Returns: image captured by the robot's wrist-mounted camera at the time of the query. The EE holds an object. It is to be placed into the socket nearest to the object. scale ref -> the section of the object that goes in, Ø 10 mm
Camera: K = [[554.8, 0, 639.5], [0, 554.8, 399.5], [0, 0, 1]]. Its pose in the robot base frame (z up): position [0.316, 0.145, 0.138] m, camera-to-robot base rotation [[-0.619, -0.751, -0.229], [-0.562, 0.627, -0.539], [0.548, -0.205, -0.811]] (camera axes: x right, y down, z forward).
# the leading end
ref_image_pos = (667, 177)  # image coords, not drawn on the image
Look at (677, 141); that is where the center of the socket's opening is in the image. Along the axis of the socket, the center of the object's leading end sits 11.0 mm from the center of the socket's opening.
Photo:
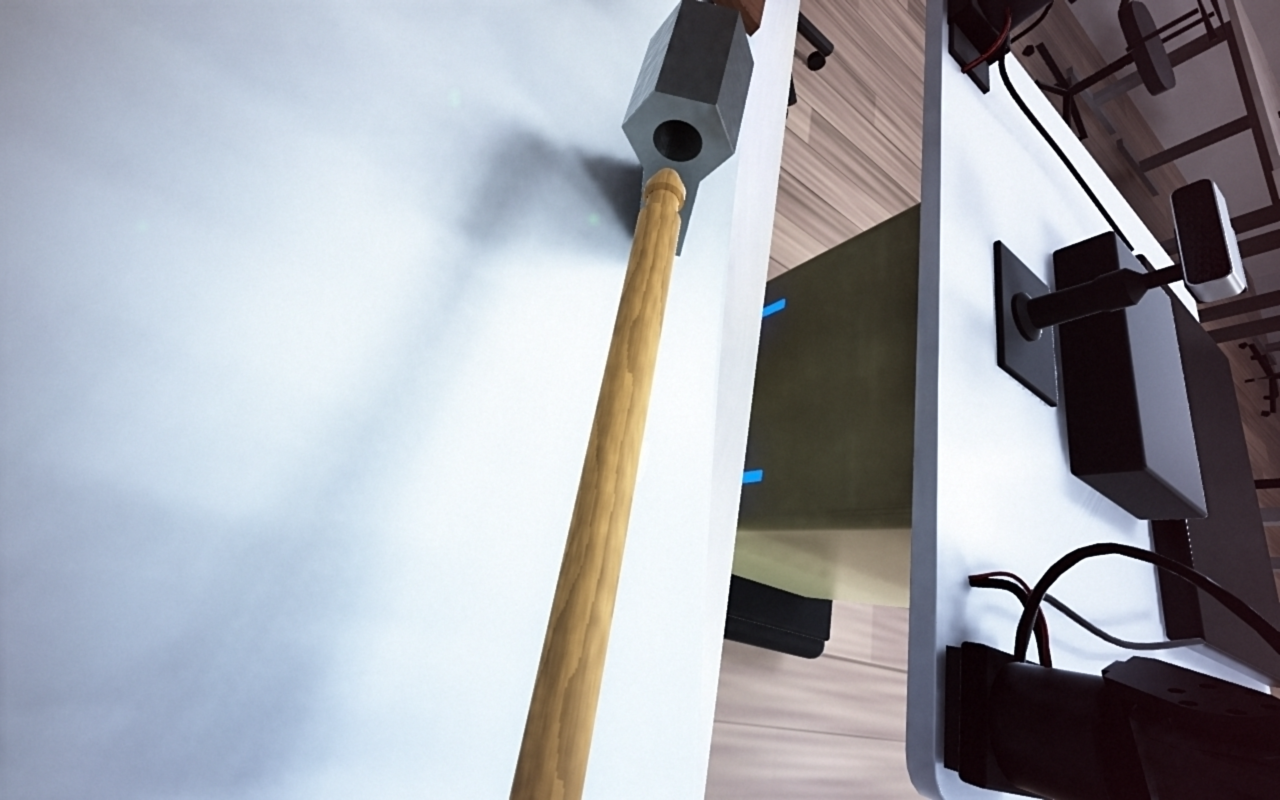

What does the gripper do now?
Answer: Swing the object's tail end 2.9° left and 6.0° away from the camera, pivoting on its leading end. Shift the object 1 mm towards the camera. Then slide it straight in.

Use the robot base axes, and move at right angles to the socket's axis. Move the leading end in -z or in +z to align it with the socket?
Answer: +z

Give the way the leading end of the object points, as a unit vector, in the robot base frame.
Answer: [0.45, -0.89, -0.12]

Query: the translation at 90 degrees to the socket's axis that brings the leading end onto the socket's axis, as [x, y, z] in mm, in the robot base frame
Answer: [0.4, 0.2, 1.0]

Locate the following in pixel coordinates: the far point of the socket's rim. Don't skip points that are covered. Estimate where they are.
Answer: (672, 160)

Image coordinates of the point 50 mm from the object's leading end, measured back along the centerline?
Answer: (635, 344)

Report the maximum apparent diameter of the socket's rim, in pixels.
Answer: 50 px

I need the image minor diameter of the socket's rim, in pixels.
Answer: 41 px

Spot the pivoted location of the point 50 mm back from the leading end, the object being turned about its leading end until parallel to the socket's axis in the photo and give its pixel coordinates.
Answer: (619, 353)

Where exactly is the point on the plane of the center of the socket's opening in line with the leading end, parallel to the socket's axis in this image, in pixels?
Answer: (676, 145)
